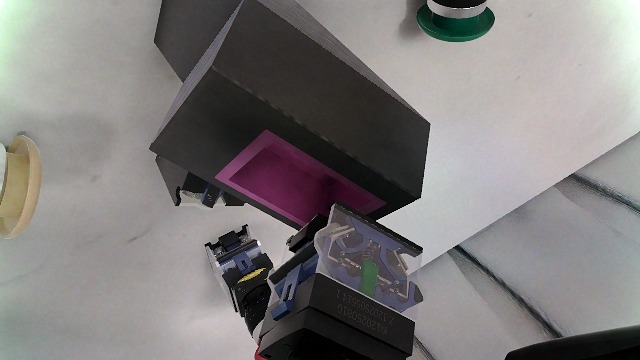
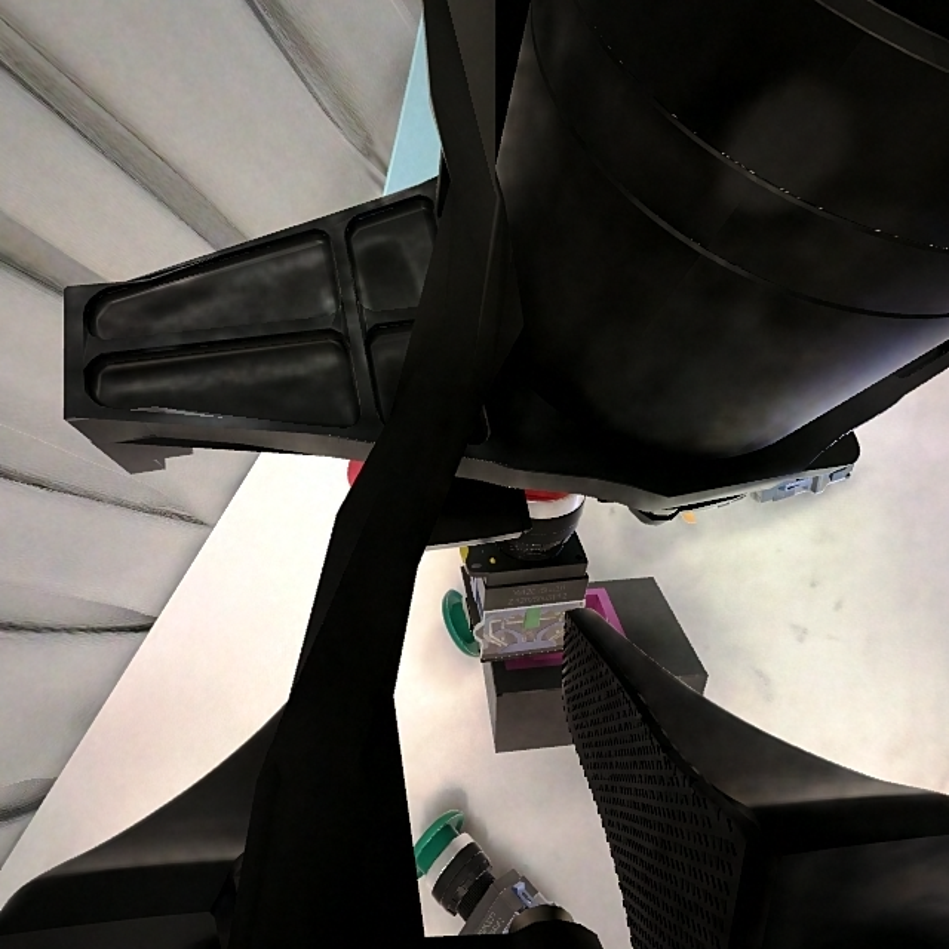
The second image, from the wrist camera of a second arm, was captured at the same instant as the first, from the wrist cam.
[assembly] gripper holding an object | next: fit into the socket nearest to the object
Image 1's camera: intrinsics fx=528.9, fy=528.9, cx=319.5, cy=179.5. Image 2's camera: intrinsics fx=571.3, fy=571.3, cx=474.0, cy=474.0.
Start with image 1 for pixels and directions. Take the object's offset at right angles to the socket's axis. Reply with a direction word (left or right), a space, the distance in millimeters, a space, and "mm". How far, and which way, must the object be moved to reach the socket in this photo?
left 21.1 mm
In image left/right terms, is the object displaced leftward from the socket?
No
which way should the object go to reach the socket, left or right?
left
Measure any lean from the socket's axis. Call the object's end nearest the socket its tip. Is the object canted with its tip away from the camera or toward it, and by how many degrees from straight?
Tip away from the camera, 6°
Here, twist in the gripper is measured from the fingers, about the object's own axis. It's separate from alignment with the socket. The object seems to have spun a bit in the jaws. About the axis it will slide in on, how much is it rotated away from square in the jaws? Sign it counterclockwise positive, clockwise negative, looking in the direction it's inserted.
-5°
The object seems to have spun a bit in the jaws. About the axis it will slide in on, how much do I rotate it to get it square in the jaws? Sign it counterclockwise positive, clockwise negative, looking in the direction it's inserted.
5°
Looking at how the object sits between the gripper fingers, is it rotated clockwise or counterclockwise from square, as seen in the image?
Clockwise
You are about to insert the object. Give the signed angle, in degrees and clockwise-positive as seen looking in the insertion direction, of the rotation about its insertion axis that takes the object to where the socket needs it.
+4°
